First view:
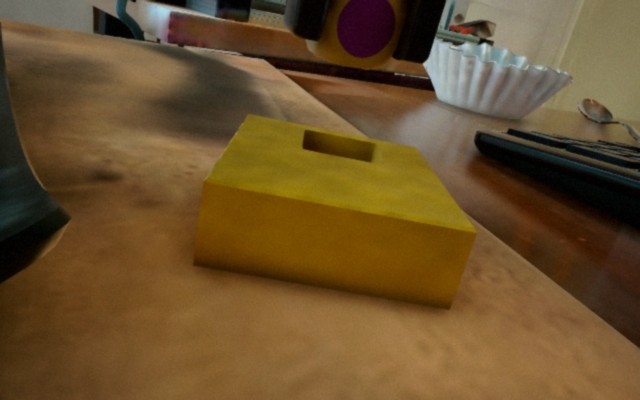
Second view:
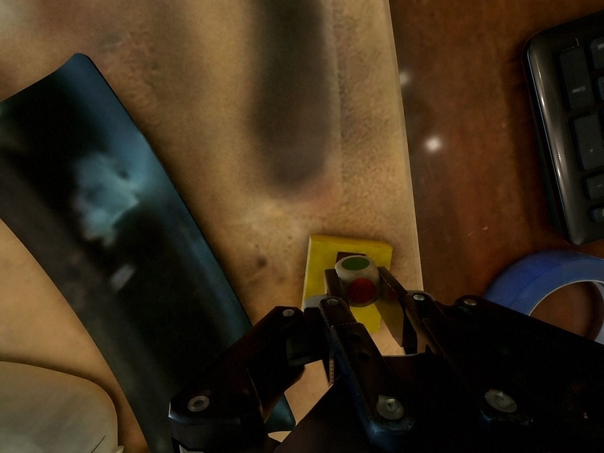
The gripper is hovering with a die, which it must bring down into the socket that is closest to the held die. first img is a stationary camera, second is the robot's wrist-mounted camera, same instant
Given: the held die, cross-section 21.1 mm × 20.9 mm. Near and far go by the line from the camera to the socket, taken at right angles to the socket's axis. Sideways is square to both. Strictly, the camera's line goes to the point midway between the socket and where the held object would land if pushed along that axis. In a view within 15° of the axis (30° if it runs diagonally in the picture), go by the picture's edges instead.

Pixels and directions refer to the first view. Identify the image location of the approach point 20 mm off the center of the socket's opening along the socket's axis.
(358, 73)
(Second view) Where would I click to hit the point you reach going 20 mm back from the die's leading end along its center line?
(360, 289)
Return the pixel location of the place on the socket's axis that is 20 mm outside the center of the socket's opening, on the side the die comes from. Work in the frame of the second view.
(357, 280)
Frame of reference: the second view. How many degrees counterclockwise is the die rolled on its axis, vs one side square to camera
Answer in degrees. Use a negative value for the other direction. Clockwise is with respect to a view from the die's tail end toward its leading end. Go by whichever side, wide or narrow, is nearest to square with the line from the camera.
-15
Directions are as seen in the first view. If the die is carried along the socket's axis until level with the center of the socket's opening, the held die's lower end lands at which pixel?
(326, 137)
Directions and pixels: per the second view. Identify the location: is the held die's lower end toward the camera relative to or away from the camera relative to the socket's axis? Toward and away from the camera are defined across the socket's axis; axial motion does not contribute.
toward
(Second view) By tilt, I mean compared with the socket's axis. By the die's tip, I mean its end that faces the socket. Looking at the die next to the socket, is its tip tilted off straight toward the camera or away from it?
Its tip is tilted off toward the camera.
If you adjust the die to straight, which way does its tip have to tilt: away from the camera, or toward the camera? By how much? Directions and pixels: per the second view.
Away from the camera, 7 degrees
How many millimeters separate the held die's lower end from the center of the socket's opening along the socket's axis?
22.6 mm
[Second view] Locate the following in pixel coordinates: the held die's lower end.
(353, 271)
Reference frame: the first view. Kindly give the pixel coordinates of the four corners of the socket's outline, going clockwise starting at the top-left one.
(304, 129), (376, 143), (386, 165), (301, 149)
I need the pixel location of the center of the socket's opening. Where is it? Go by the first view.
(342, 146)
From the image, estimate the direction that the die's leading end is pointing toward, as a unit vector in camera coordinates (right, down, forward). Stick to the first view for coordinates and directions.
[-0.23, 0.85, 0.48]
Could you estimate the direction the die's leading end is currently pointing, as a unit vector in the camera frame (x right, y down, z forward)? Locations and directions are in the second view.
[-0.03, -0.33, 0.94]
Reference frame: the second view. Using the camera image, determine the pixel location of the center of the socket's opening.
(351, 269)
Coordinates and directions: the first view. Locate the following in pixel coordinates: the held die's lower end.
(343, 57)
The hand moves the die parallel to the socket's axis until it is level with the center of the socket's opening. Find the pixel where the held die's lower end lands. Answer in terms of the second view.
(346, 259)
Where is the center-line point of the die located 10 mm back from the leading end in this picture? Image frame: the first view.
(353, 20)
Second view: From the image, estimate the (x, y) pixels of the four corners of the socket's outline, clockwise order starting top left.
(337, 251), (370, 254), (365, 286), (332, 283)
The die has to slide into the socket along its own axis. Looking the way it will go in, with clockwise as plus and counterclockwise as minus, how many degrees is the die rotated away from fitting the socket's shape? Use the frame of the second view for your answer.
-15°
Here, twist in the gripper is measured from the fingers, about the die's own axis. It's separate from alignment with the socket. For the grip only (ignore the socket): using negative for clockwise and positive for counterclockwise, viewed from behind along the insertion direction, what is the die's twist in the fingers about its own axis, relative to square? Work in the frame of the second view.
6°
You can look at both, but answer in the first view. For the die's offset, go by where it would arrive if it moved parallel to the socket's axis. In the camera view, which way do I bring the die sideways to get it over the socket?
To the right
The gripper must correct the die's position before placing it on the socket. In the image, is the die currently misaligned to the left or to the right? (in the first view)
To the left
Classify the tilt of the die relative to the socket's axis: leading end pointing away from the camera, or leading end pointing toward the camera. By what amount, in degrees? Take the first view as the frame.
away, 8°
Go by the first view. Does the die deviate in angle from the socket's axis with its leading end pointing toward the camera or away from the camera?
away
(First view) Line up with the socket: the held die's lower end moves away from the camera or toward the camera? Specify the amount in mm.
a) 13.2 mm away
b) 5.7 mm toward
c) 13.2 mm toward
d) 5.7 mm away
b
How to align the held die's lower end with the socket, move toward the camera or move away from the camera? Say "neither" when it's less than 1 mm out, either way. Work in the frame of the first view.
toward
